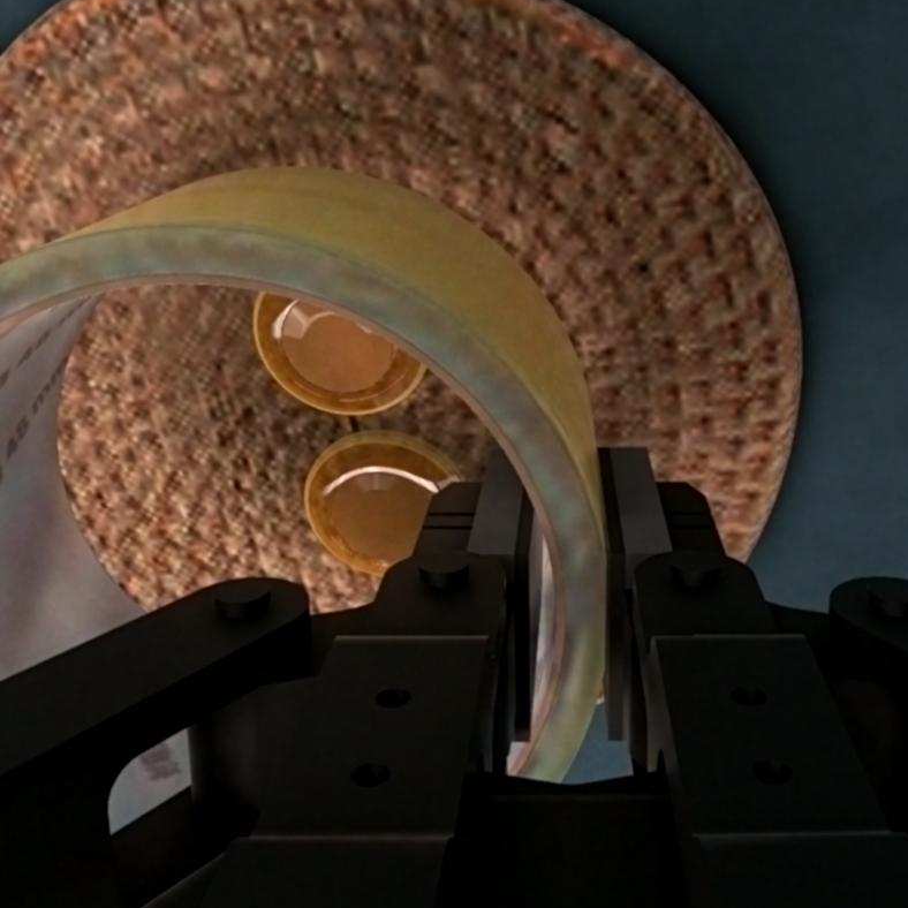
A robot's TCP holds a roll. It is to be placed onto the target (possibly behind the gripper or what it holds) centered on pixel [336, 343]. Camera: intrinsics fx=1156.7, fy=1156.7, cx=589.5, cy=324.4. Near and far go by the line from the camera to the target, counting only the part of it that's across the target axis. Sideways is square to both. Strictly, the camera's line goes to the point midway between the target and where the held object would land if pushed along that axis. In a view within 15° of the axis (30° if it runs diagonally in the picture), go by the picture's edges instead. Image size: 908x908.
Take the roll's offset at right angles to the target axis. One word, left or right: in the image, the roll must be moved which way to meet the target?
left
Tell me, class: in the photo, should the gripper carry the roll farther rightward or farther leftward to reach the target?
It should carry it farther leftward.
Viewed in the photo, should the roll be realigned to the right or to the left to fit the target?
Left
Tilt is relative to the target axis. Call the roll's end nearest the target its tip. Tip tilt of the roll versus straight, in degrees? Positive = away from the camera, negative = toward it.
+12°
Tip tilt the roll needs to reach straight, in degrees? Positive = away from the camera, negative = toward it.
-12°
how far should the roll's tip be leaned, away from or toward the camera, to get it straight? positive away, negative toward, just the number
-12°
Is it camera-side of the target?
No.
